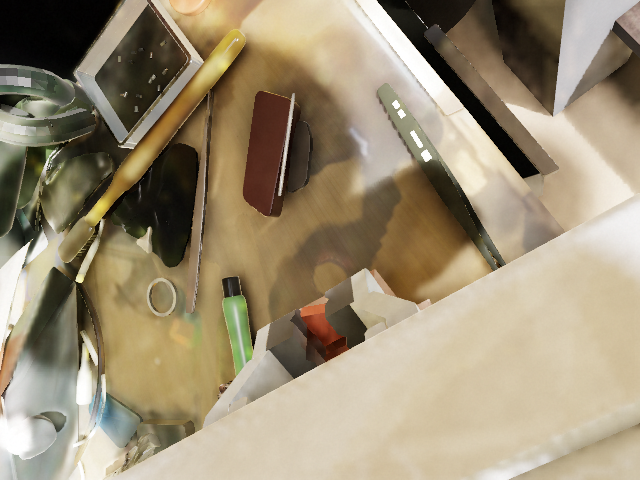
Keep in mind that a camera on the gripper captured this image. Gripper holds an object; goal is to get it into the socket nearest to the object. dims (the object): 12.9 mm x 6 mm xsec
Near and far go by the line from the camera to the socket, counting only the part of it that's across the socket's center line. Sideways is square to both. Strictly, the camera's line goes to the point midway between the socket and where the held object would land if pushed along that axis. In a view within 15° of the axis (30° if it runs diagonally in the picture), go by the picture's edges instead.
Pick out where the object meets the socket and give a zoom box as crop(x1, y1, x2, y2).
crop(280, 280, 390, 390)
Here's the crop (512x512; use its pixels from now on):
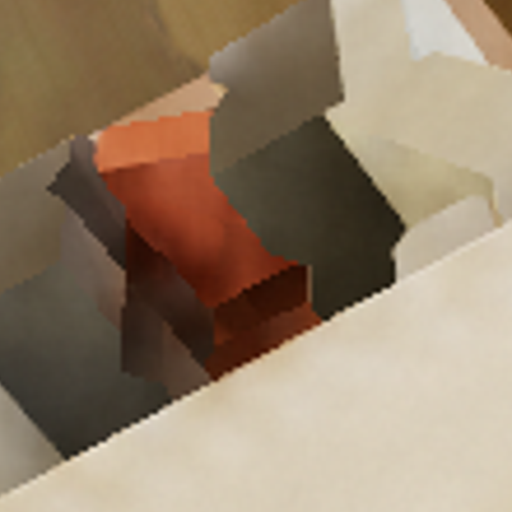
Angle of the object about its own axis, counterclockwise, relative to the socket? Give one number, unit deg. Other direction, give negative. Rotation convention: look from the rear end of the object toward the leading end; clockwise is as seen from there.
+3
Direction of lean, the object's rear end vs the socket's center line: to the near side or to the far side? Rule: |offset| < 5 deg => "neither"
neither
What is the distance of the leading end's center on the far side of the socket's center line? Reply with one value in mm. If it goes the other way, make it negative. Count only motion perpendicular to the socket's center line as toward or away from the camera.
-3
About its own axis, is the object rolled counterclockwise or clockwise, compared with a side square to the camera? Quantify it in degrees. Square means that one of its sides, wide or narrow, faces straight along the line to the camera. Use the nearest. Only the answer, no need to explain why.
Clockwise, 28 deg
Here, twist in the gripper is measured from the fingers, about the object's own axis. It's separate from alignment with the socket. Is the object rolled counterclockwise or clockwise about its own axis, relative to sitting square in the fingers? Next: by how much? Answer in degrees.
Clockwise, 6 deg
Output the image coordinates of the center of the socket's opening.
[280, 276]
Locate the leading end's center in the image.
[277, 255]
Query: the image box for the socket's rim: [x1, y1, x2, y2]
[190, 205, 371, 348]
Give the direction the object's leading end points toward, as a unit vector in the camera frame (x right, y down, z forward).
[0.60, 0.72, 0.35]
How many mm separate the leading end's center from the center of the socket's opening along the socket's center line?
3 mm
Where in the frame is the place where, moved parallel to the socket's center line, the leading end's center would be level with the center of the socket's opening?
[304, 285]
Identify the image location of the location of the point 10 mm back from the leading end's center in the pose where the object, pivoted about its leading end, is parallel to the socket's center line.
[192, 155]
